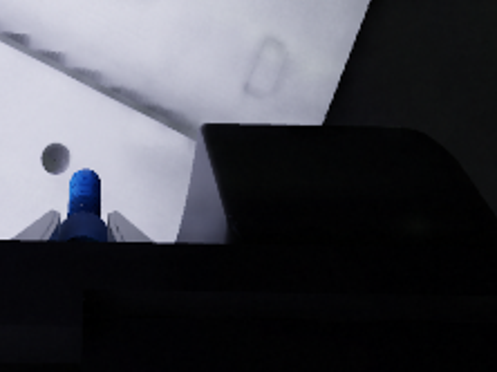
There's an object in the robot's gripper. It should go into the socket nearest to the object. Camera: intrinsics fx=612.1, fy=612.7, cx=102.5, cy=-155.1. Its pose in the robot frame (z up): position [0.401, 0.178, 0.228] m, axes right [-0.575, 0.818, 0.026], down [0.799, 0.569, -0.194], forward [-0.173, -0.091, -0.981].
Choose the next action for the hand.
Tilt the object's tail end 16° towards the camera, pivoting on its leading end. Shift the object 8.8 mm left and 4.4 mm away from the camera. Then push it straight in.
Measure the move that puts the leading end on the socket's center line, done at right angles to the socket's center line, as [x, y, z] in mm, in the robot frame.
[8.3, -5.4, 0.0]
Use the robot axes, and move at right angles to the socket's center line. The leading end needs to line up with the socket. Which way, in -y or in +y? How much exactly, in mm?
-y, 5.4 mm
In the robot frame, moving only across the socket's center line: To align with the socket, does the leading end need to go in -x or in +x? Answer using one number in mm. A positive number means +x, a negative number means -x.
8.3
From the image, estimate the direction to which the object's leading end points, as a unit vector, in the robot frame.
[-0.23, -0.13, -0.96]
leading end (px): [85, 182]
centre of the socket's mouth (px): [56, 158]
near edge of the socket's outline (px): [57, 143]
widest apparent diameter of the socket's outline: 31 px
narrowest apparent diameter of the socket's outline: 29 px
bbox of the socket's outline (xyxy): [41, 143, 70, 174]
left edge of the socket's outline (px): [41, 157]
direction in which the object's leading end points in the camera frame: [0.00, -0.07, 1.00]
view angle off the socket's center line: 16°
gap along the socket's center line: 33.0 mm
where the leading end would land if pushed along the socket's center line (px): [85, 145]
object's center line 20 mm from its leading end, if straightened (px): [85, 212]
